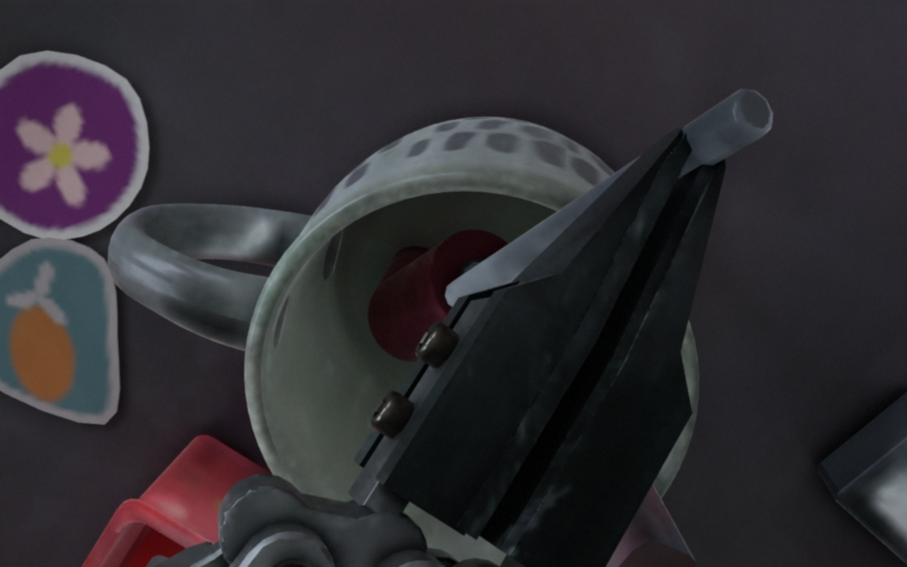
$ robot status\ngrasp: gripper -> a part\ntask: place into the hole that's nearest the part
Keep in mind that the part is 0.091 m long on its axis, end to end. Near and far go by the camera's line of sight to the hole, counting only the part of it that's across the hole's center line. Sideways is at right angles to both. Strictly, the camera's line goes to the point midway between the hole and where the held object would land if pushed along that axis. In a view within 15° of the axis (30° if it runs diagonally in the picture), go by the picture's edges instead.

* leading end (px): [457, 296]
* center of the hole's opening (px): [480, 280]
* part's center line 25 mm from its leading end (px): [510, 263]
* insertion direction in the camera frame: [-0.40, 0.22, 0.89]
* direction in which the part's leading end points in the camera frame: [-0.40, 0.26, 0.88]
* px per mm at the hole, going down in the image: 4.5
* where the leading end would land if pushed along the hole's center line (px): [455, 297]
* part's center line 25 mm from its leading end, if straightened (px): [510, 268]
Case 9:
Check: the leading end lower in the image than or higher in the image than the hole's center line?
lower
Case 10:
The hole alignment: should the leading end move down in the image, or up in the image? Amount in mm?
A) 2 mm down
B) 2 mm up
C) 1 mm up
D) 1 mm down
C
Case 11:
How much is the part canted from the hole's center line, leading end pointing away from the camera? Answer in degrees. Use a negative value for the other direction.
-1
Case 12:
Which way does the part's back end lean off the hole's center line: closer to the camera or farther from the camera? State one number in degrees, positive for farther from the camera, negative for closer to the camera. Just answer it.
1
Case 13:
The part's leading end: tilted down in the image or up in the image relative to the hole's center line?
down
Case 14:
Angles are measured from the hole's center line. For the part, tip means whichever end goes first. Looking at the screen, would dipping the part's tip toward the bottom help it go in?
No
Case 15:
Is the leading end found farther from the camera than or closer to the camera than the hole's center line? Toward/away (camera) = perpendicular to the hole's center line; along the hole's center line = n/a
closer
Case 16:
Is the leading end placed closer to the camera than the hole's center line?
yes
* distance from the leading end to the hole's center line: 8 mm
